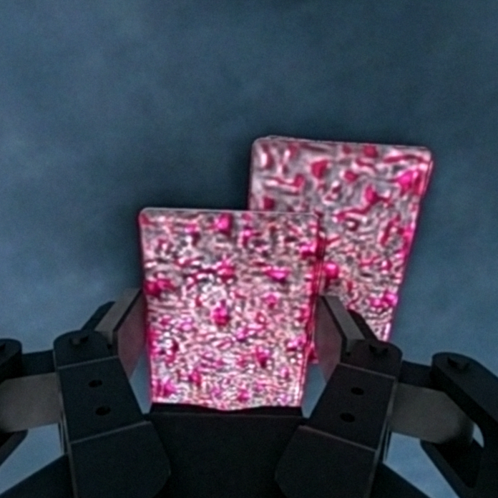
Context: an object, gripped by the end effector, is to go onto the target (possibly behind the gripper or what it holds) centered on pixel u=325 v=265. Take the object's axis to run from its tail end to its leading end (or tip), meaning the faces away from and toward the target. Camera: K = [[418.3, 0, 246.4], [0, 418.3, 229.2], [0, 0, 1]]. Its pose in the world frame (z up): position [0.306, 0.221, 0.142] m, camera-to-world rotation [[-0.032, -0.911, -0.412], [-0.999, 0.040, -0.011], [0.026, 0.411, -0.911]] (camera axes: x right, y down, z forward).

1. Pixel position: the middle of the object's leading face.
(234, 330)
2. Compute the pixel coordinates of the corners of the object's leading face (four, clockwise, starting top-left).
(150, 220), (328, 229), (299, 416), (157, 411)
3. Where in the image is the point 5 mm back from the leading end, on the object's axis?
(234, 339)
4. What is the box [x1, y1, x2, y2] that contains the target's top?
[236, 137, 436, 364]
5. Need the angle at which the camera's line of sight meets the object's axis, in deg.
38
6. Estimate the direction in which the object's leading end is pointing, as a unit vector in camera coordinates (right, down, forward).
[-0.01, -0.41, 0.91]
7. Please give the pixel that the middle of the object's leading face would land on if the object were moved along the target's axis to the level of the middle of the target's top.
(234, 327)
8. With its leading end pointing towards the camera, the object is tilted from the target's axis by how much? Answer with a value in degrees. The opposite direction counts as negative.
0
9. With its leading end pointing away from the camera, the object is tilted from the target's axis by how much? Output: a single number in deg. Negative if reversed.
0
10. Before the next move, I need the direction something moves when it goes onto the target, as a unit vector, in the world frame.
[0.00, 0.00, -1.00]
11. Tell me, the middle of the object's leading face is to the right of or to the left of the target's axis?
left
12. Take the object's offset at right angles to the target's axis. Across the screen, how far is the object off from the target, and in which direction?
37 mm to the left
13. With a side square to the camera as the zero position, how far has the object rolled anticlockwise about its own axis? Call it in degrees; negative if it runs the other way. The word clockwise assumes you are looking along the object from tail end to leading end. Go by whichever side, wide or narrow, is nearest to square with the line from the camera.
-1
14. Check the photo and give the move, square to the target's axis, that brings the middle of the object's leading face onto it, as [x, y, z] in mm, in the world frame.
[25.8, -34.2, 0.0]
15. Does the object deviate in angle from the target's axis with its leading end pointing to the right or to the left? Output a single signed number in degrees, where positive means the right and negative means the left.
1
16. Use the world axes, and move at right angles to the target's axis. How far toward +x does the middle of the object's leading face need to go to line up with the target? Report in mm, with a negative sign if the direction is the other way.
26
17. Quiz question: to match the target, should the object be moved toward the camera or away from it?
Toward it
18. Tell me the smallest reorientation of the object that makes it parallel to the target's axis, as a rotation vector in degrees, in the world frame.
[1, 0, 0]
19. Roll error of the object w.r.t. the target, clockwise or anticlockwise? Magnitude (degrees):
0°
